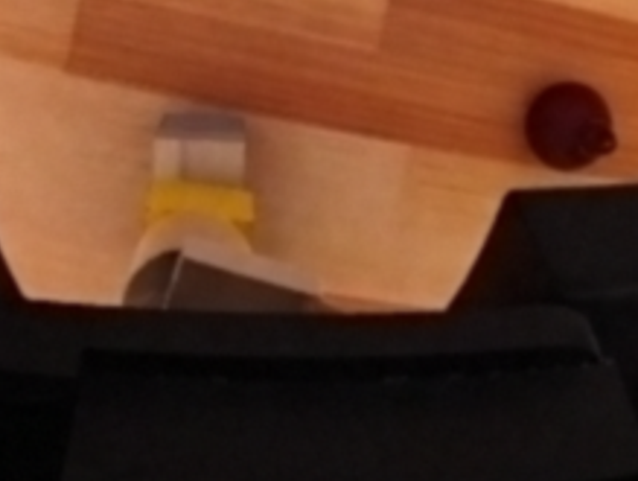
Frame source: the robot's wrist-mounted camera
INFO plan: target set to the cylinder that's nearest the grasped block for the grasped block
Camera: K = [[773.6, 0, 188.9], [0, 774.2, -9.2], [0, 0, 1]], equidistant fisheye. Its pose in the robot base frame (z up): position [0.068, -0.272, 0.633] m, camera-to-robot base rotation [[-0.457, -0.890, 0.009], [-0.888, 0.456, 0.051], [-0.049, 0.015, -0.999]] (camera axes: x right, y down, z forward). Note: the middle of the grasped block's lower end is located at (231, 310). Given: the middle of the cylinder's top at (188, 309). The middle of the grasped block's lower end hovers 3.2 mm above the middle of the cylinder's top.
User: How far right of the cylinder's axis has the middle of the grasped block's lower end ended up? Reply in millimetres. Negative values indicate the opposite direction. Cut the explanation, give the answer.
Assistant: 9.4

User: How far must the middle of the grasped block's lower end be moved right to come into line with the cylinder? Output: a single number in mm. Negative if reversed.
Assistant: -9.4

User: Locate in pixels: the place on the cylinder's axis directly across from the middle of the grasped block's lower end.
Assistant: (188, 315)

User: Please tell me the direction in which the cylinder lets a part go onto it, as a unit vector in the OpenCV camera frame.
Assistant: [0.05, -0.01, 1.00]

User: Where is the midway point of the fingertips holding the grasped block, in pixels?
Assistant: (228, 312)

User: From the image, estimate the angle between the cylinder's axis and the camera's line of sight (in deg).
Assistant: 25°

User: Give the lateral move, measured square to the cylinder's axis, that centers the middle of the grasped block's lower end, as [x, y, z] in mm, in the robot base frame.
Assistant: [3.1, 9.1, 0.0]

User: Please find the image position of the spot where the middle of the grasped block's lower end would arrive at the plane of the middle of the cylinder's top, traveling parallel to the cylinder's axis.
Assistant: (231, 304)

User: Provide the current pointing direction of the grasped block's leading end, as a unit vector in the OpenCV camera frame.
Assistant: [0.06, -0.01, 1.00]

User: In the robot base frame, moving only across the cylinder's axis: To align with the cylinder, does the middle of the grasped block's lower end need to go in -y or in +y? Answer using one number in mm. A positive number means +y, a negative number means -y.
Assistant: 9.1

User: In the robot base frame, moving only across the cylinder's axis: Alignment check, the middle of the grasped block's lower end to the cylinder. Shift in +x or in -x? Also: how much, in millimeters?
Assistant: +x, 3.1 mm

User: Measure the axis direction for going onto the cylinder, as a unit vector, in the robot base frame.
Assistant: [0.00, 0.00, -1.00]

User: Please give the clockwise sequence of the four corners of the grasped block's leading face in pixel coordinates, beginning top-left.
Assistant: (187, 232), (316, 271), (272, 381), (148, 345)
